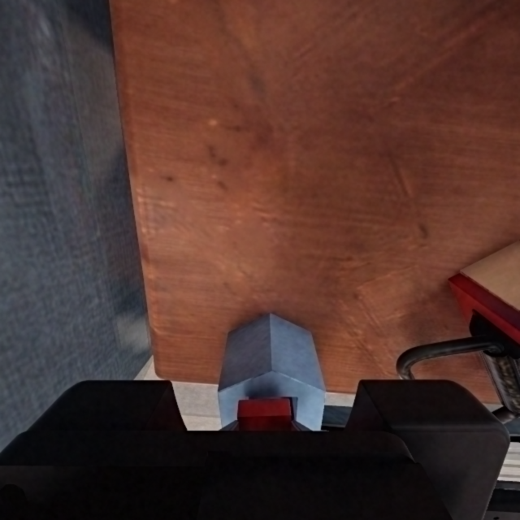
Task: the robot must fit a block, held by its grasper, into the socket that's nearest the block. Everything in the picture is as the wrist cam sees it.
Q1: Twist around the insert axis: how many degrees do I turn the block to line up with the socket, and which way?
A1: 3°, clockwise
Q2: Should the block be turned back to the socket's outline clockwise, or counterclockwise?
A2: clockwise
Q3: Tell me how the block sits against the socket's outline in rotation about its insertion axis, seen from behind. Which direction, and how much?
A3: Counterclockwise, 3 degrees
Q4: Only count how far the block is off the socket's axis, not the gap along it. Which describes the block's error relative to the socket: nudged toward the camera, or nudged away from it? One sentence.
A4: It's nudged toward the camera.
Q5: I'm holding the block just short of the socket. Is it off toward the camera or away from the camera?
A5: It's off toward the camera.
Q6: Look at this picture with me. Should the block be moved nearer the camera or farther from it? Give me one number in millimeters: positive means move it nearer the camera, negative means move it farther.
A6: -8.0 mm
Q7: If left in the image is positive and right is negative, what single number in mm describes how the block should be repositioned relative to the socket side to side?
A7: -3.8 mm
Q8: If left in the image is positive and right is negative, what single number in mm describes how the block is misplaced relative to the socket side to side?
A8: +3.8 mm
